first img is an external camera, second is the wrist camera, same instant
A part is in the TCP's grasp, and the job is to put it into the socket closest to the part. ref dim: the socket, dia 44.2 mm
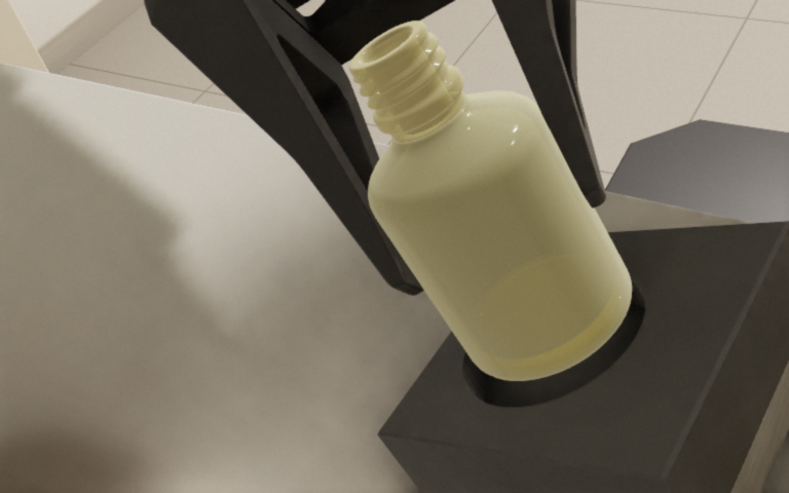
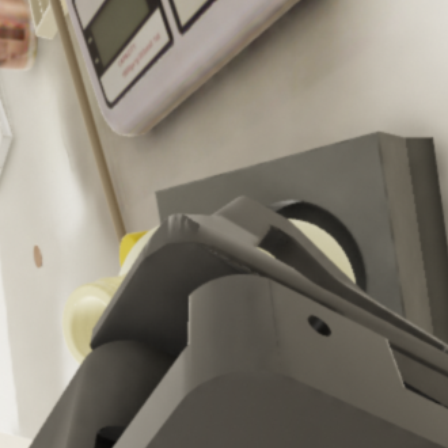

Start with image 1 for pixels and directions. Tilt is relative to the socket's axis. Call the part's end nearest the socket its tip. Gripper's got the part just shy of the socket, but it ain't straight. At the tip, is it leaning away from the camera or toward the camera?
Away
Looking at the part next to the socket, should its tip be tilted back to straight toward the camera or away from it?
Its tip should be tilted back toward the camera.
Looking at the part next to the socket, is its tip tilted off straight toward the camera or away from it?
Its tip is tilted off away from the camera.
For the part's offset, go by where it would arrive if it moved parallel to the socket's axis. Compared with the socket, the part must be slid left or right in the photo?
Left
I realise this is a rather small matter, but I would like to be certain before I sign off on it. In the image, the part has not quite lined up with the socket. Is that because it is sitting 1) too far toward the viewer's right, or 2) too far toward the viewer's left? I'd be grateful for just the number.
1
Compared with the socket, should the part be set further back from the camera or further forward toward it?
Further forward
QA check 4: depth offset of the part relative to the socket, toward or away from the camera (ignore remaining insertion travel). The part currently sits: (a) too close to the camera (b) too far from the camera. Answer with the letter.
b
